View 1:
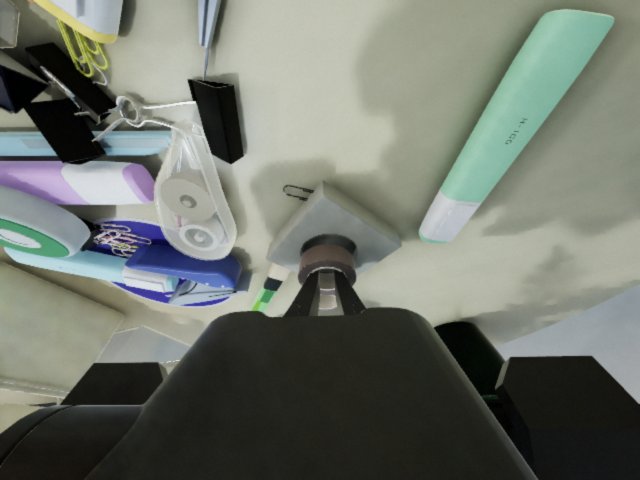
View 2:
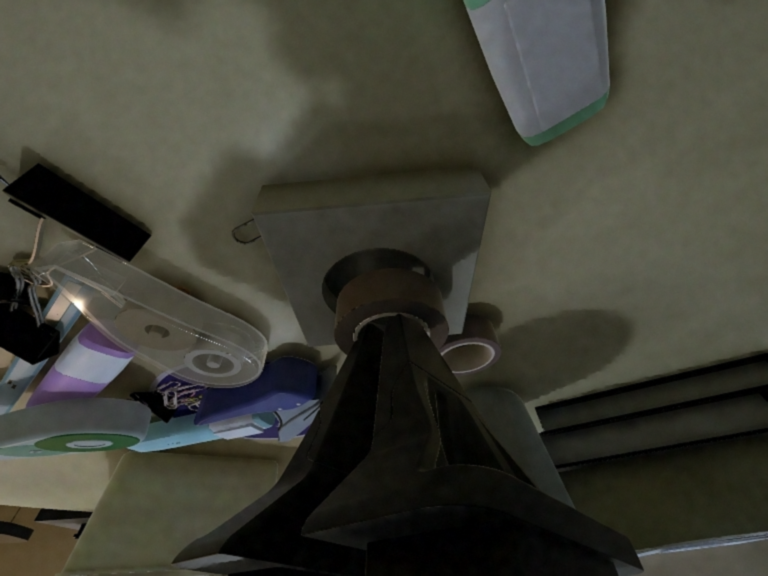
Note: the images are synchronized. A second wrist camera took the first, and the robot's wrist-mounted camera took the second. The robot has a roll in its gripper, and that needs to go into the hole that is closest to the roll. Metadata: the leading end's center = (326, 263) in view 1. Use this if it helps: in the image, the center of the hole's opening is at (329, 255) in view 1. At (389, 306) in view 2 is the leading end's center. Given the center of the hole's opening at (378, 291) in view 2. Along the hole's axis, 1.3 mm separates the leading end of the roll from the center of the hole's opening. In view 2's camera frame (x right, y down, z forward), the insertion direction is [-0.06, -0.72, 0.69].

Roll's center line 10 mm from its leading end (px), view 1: (327, 274)
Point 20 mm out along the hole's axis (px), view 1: (329, 277)
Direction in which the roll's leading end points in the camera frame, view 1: [0.02, -0.69, 0.73]
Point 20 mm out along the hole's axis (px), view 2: (381, 335)
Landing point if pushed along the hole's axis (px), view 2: (389, 303)
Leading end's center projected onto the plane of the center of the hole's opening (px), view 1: (326, 262)
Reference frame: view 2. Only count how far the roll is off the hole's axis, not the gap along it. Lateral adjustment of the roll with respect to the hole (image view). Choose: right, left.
Left
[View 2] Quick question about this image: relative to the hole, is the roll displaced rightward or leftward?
It's displaced rightward.
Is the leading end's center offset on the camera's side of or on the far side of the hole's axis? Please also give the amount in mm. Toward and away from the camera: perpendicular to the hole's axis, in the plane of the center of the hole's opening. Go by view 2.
Far side, 7 mm
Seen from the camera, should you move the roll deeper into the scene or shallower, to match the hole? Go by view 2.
Shallower
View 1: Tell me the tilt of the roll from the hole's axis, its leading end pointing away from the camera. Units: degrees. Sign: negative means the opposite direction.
+1
